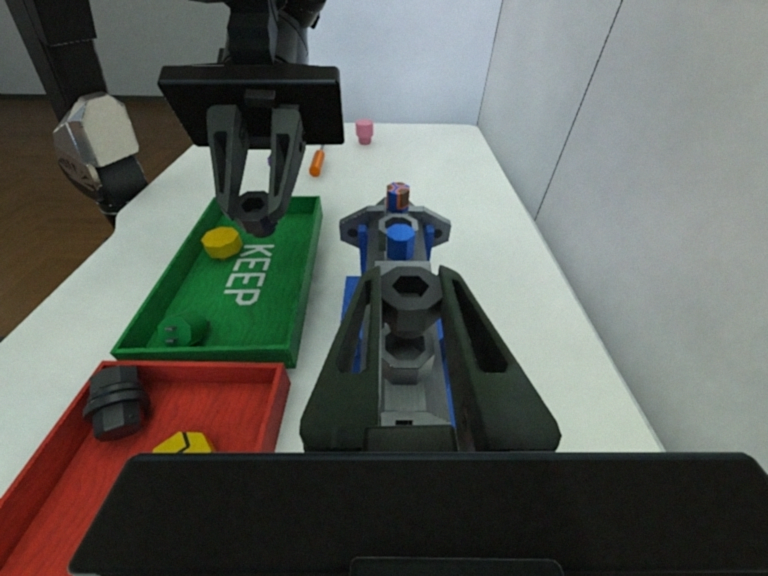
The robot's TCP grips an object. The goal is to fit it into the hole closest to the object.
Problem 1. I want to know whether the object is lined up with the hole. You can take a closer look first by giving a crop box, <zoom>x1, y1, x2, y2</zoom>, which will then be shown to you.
<zoom>360, 270, 490, 400</zoom>
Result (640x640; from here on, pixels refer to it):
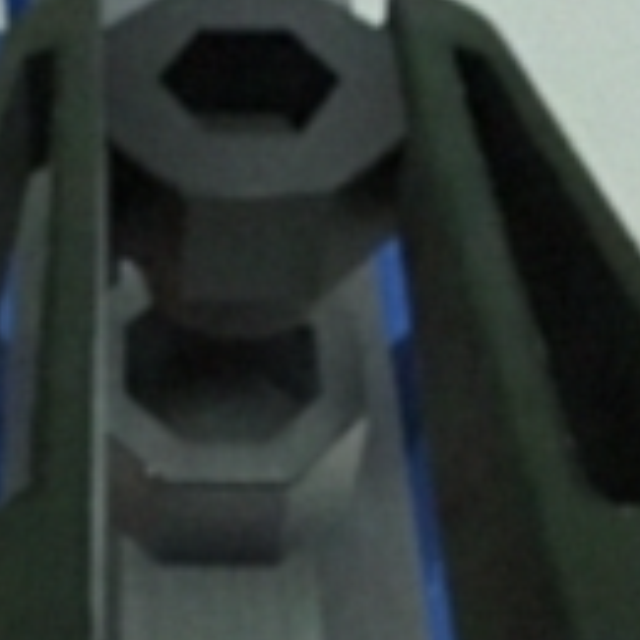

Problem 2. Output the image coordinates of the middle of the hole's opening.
(221, 359)

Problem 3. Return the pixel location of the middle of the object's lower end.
(235, 264)

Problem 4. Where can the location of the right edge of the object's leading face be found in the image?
(334, 273)

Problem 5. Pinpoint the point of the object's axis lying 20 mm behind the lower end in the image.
(248, 88)

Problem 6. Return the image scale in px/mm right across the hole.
11.0

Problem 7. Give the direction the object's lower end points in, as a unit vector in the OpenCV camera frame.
[0.00, 0.75, 0.66]

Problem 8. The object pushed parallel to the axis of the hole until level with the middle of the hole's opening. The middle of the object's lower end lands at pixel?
(226, 357)

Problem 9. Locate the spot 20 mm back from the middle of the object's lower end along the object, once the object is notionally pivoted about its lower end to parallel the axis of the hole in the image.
(251, 100)

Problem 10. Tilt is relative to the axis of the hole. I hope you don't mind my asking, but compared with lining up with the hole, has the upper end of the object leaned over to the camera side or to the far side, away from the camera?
Far side

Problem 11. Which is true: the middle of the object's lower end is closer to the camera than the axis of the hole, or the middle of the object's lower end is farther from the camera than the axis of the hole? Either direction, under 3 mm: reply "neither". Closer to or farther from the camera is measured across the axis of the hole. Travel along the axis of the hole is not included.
neither
